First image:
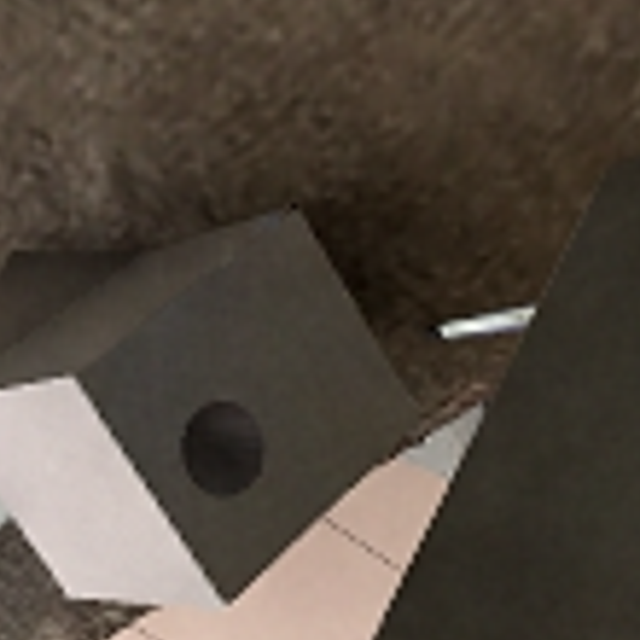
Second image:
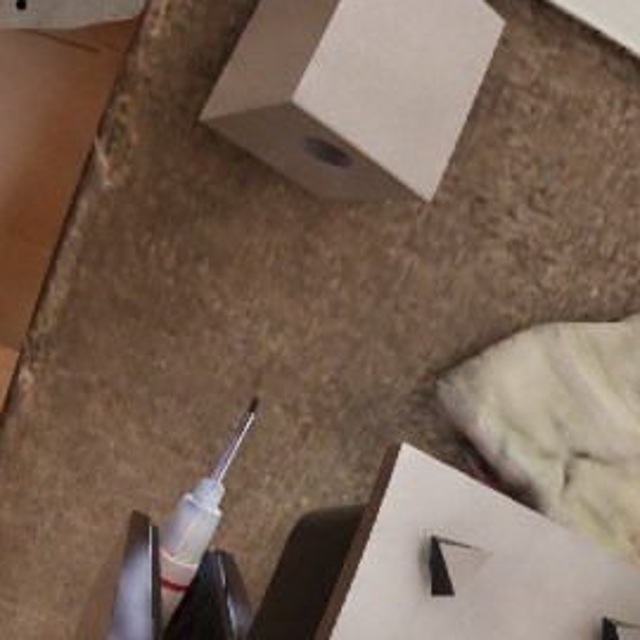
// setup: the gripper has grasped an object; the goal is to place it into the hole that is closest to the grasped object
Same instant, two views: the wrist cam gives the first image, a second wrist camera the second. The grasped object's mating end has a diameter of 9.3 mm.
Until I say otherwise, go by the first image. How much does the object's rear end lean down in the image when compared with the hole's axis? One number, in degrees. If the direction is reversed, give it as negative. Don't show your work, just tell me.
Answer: 0

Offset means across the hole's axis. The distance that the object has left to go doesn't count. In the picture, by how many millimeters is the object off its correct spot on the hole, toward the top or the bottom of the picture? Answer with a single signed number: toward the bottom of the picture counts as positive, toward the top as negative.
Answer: -9.8 mm

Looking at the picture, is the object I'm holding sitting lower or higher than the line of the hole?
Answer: higher

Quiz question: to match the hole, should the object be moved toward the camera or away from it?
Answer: Away from it
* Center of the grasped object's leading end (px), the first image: (427, 334)
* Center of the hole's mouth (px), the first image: (223, 449)
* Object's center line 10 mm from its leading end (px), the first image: (495, 322)
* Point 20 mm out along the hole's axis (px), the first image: (312, 441)
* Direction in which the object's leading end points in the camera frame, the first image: [-0.59, 0.10, 0.80]
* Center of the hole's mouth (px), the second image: (324, 151)
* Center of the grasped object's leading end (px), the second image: (257, 397)
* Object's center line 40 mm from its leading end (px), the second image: (167, 571)
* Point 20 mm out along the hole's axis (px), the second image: (281, 240)
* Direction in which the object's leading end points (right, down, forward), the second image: [0.45, -0.89, -0.06]
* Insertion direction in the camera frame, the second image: [0.44, -0.89, -0.06]
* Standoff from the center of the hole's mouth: 49.2 mm
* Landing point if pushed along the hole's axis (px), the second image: (363, 179)
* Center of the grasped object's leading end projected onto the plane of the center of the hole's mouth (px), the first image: (180, 377)

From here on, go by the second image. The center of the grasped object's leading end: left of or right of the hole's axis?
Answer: Right
